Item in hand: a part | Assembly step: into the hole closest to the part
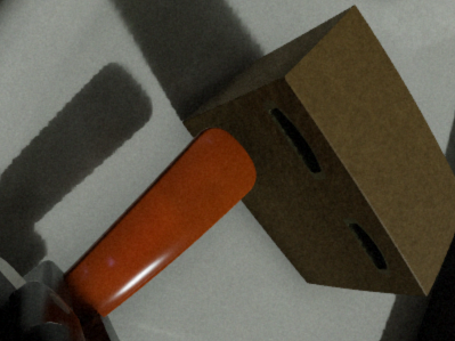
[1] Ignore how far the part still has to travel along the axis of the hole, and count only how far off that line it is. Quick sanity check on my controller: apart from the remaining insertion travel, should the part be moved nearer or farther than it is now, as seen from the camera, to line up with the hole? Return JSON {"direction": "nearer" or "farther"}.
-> {"direction": "nearer"}
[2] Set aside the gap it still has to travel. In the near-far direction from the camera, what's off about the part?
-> It's too far from the camera.
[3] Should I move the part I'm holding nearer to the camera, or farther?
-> I should move it nearer.
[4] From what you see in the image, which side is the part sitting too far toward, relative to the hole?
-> The left
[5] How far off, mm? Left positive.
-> 10.9 mm
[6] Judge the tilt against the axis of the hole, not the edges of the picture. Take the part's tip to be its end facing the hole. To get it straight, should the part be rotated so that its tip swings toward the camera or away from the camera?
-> Away from the camera
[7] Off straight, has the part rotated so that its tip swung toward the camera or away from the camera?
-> Toward the camera
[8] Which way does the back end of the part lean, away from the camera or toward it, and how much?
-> Away from the camera, 8 degrees.
